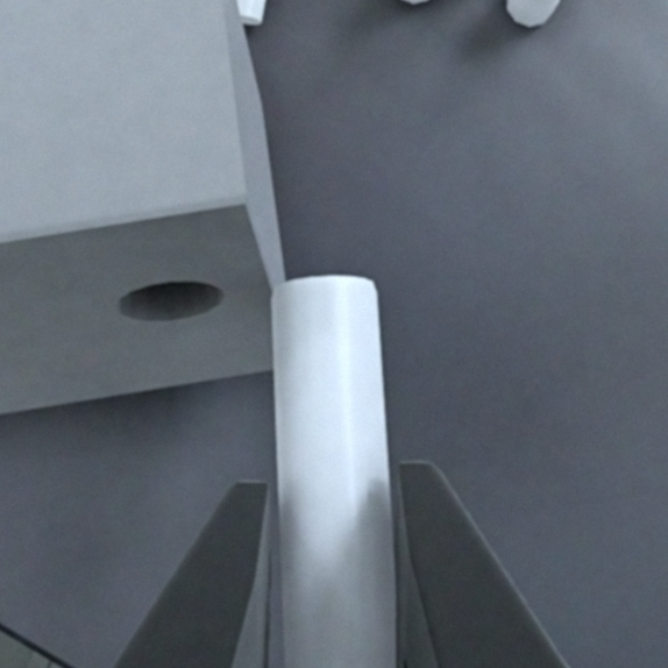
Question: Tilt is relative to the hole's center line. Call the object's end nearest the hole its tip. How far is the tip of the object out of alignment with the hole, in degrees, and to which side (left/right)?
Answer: 5 degrees, right
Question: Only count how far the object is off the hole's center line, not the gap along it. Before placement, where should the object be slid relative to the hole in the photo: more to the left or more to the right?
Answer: It should be slid more to the left.
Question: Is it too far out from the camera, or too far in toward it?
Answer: Too far in toward the camera, 5.7 mm.
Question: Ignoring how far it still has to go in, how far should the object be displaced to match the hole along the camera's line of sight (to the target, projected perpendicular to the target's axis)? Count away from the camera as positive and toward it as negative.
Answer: +5.7 mm
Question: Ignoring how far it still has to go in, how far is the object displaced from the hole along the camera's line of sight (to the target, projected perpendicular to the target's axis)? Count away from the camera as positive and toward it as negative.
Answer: -5.7 mm
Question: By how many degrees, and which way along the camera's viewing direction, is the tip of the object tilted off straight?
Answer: 10° toward the camera
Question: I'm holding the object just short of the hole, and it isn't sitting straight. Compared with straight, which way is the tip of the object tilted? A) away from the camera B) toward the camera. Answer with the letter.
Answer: B
